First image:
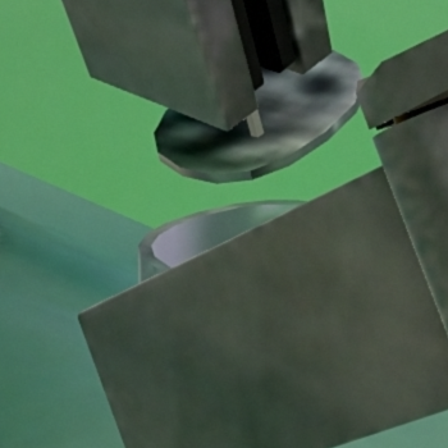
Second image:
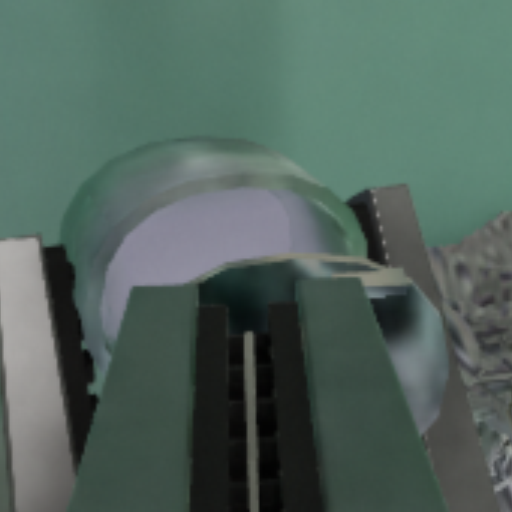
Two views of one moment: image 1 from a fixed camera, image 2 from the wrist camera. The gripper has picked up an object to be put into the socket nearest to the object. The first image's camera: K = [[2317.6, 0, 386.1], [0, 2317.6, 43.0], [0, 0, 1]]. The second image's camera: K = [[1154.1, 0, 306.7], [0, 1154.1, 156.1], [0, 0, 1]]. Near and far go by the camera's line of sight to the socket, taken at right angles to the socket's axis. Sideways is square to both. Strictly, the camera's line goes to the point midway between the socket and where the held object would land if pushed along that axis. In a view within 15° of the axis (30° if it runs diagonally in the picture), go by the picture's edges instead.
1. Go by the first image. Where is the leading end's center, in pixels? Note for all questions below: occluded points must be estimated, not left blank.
[261, 116]
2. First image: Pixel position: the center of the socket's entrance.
[261, 242]
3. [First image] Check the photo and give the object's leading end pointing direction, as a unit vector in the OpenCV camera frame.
[0.19, 0.83, 0.53]
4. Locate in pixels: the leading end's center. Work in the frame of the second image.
[296, 367]
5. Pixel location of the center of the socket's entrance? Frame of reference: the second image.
[232, 295]
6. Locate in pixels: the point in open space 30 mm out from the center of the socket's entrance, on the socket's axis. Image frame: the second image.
[386, 470]
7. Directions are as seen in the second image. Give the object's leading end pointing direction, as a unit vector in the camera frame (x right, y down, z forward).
[-0.07, -0.35, 0.94]
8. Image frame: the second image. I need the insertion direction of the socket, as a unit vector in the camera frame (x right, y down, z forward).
[-0.40, -0.29, 0.87]
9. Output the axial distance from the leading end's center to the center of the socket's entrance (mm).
14.6 mm
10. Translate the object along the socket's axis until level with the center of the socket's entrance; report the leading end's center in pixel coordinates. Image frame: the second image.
[232, 294]
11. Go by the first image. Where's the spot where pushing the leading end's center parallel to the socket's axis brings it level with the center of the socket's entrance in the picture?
[260, 242]
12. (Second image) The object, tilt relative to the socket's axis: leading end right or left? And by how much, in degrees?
Right, 17.2 degrees
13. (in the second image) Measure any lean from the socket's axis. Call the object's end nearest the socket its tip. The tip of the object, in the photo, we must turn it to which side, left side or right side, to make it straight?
left
